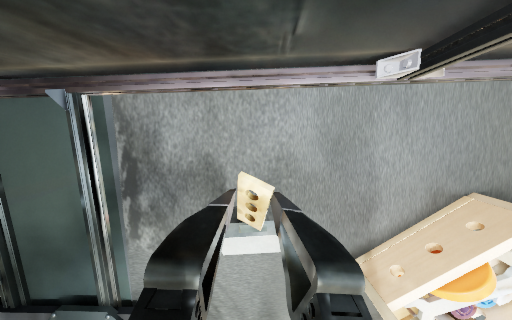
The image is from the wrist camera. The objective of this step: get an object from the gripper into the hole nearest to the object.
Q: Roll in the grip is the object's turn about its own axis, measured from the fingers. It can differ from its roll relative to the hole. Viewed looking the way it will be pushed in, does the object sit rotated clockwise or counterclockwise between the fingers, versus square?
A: clockwise
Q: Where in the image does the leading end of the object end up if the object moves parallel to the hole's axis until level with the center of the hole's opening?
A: (251, 232)
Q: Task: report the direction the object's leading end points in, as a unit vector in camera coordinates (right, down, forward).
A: [-0.10, 0.71, 0.70]
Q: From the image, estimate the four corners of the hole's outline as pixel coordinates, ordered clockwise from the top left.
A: (239, 225), (266, 223), (267, 231), (238, 233)
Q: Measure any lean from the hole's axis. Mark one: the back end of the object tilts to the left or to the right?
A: right
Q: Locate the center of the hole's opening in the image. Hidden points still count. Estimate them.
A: (252, 228)
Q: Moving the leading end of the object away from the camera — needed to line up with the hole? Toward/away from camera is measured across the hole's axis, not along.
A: yes
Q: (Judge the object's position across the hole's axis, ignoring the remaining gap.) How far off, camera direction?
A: 5 mm too close to the camera.
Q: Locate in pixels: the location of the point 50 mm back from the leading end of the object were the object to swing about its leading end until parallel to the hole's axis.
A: (243, 193)
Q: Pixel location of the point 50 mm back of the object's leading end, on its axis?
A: (253, 196)
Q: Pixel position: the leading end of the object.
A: (249, 222)
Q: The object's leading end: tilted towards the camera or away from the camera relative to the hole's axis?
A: away
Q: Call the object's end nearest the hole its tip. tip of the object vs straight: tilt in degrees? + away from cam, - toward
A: +5.6°
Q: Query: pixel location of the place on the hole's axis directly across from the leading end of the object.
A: (250, 217)
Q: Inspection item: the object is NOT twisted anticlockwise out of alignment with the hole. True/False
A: True
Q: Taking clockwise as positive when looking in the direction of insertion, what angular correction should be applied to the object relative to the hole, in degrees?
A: -28.2°
